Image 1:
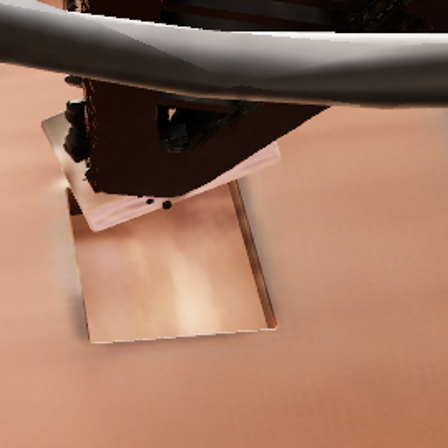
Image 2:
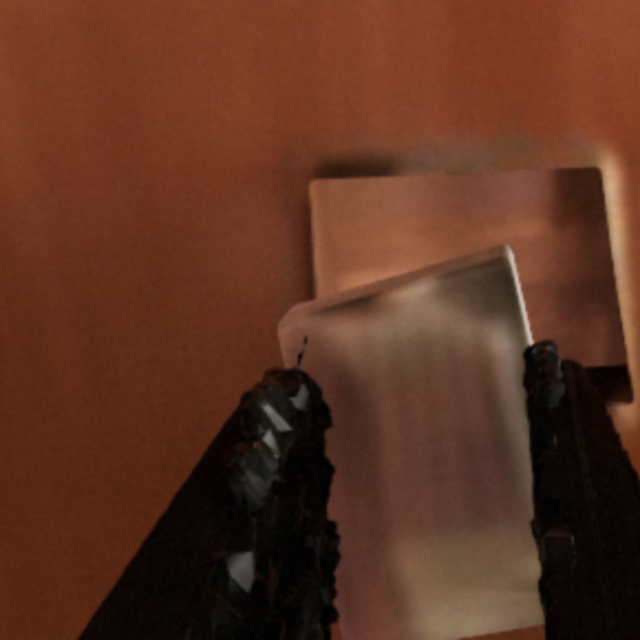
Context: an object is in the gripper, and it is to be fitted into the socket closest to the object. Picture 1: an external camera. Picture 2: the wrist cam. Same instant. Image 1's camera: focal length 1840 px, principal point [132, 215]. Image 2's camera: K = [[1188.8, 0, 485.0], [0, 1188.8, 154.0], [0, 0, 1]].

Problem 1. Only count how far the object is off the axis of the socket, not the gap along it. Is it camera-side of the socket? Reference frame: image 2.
No.

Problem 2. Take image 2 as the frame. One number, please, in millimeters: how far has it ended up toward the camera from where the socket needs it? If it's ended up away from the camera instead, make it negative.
-0.7 mm

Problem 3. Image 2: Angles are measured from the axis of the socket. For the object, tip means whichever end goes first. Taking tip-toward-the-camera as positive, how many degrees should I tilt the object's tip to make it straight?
12 degrees
